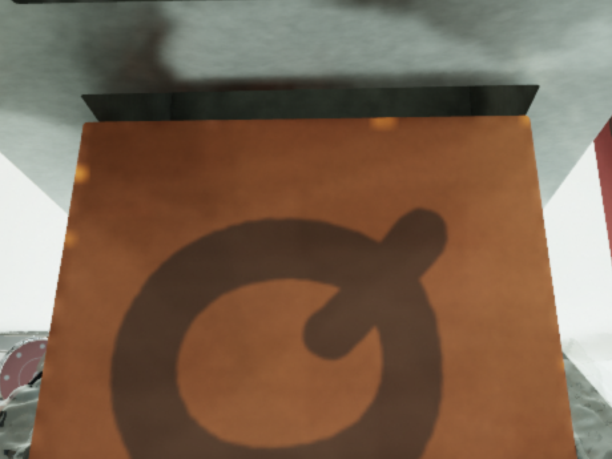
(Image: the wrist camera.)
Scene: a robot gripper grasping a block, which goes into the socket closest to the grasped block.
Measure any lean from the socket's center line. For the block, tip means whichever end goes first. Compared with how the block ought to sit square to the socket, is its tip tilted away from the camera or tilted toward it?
Away from the camera

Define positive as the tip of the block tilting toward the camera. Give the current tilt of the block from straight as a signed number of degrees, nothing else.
-8
